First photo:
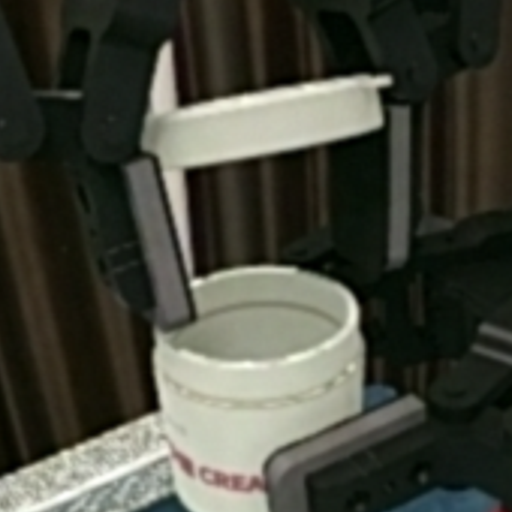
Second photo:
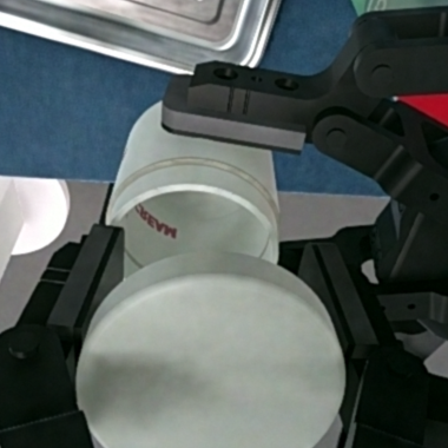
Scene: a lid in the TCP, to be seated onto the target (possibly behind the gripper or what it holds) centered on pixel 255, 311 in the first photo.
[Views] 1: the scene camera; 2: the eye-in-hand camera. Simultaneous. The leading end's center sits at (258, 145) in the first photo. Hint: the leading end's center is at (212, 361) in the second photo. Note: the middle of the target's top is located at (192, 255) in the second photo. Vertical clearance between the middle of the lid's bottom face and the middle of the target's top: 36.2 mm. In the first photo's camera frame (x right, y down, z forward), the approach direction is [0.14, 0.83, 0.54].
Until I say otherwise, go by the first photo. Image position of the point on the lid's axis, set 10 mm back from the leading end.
(248, 99)
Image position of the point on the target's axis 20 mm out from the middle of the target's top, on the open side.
(247, 227)
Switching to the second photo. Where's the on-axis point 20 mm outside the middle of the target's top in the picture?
(187, 312)
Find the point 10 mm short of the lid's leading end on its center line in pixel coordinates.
(213, 392)
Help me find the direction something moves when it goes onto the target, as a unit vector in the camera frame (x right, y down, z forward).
[-0.02, -0.67, 0.74]
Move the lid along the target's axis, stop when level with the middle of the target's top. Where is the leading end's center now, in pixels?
(216, 247)
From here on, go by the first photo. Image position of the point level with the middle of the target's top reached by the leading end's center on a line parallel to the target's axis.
(271, 298)
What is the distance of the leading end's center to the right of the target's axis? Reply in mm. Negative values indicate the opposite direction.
+4
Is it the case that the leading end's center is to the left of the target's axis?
no
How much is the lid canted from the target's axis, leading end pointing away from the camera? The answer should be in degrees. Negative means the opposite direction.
-13.9
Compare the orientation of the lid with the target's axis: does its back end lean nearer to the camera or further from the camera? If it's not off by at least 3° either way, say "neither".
further
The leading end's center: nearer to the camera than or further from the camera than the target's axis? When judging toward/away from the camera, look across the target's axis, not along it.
further
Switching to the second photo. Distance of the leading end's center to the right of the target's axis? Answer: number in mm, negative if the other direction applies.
+6
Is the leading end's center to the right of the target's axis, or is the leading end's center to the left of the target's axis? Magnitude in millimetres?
6 mm right
